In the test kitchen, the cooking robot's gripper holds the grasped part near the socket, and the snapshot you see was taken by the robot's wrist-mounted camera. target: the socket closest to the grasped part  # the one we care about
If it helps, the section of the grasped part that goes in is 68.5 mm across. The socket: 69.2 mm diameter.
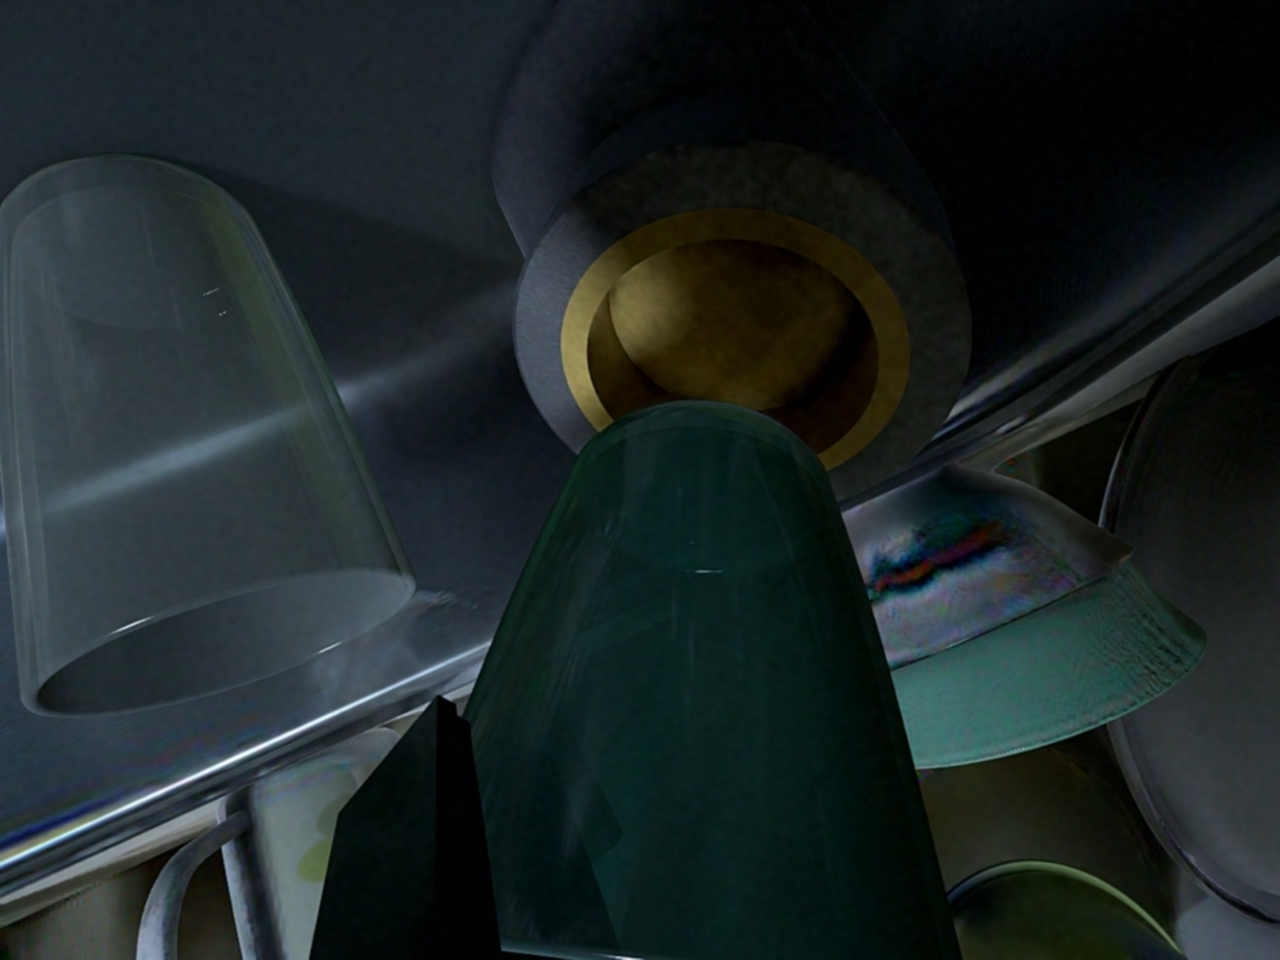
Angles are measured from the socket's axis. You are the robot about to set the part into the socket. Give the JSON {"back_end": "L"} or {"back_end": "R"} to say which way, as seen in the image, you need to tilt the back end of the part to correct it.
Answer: {"back_end": "L"}
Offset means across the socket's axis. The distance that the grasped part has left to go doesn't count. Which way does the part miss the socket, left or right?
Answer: left
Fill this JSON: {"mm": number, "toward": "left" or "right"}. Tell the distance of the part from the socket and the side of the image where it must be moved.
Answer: {"mm": 3, "toward": "right"}
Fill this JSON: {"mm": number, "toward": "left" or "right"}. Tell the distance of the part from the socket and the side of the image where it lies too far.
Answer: {"mm": 3, "toward": "left"}
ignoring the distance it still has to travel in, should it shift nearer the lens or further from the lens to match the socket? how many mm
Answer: nearer the lens, 17 mm
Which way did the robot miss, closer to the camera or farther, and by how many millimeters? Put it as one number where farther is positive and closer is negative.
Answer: +17 mm
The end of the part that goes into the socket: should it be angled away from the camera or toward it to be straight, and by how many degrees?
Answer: Away from the camera, 4°
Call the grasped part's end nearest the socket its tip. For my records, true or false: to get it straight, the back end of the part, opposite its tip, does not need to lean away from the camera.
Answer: True
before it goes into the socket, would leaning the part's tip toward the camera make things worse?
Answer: yes
